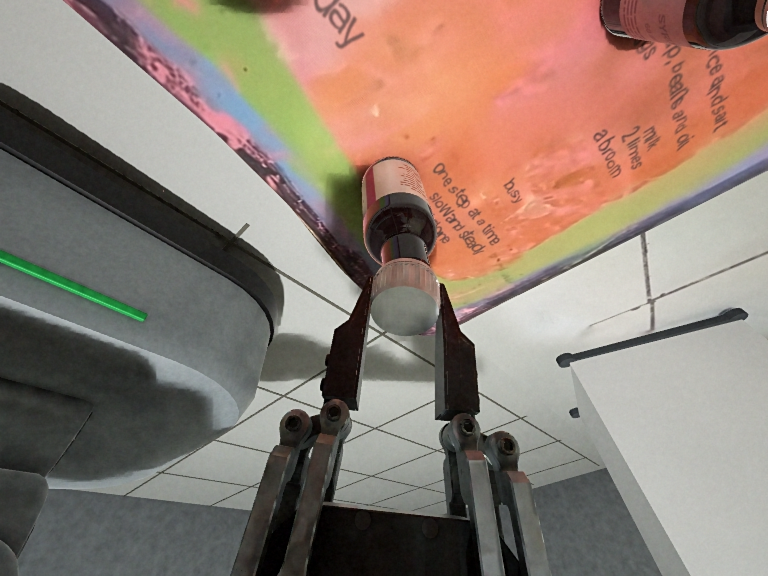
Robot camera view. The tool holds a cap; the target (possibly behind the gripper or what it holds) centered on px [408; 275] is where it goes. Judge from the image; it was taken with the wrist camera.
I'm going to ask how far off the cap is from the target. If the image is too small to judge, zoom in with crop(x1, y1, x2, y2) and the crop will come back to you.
crop(360, 230, 470, 340)
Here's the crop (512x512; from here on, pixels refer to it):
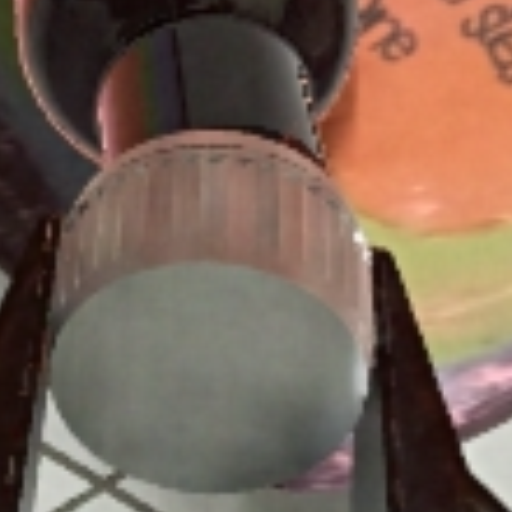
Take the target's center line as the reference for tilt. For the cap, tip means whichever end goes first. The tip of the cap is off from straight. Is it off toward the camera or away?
away
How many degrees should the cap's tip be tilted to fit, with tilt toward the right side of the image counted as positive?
-8°
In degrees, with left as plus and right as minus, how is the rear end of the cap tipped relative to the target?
+8°
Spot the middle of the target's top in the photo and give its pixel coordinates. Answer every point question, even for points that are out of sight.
[223, 213]
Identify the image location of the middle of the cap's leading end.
[212, 251]
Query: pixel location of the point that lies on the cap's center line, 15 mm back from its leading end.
[208, 345]
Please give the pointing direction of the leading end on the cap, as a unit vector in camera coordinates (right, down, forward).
[0.08, -0.63, 0.78]
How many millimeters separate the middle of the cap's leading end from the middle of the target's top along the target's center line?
6 mm
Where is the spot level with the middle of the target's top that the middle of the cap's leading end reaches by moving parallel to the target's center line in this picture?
[206, 215]
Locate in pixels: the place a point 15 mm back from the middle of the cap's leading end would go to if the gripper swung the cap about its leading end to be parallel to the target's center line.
[230, 354]
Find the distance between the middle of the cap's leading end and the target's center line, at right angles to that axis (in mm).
2
